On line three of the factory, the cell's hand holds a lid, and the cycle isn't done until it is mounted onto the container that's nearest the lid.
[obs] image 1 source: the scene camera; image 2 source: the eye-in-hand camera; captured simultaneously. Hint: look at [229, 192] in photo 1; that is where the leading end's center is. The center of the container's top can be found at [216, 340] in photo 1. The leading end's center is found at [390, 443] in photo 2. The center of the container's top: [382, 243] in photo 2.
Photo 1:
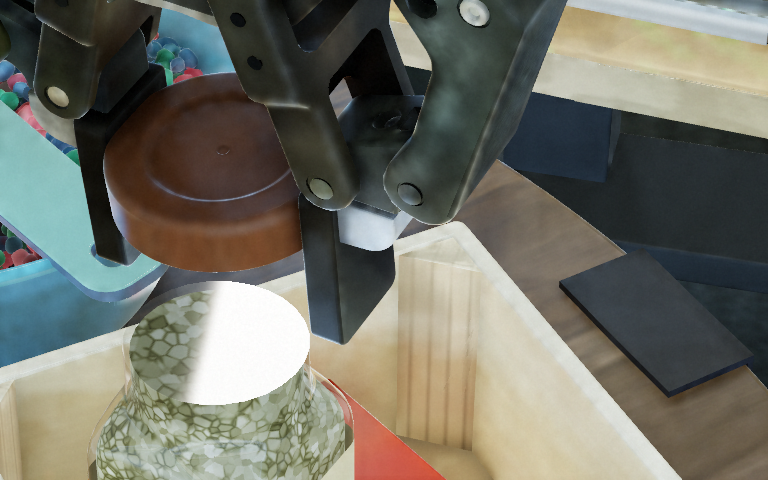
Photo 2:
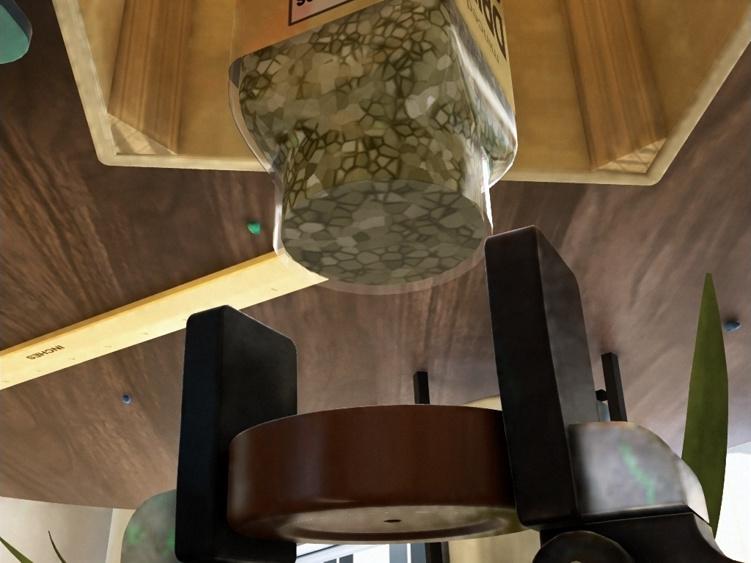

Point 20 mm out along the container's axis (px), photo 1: [213, 262]
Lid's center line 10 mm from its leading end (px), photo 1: [223, 152]
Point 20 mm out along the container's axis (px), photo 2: [386, 353]
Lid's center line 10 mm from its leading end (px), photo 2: [392, 515]
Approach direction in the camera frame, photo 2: [-0.02, -0.87, 0.49]
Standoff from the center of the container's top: 35.7 mm
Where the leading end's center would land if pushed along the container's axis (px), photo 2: [383, 230]
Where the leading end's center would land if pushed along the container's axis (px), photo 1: [233, 333]
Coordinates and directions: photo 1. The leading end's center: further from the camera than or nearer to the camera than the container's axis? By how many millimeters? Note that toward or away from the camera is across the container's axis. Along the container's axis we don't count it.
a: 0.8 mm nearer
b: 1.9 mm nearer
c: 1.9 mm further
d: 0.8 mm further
c
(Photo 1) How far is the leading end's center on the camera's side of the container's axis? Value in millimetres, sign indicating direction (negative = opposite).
-1.9
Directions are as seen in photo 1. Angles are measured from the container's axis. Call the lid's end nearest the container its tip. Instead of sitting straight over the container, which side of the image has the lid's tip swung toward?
Right
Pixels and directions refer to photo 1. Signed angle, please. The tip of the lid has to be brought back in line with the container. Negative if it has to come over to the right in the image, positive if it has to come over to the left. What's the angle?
5°
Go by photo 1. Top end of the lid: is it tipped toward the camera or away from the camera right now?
toward
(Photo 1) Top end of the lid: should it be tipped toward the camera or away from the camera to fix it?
away
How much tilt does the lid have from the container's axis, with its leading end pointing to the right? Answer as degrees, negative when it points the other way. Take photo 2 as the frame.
0
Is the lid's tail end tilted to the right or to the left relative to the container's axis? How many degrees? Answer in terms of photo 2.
0°
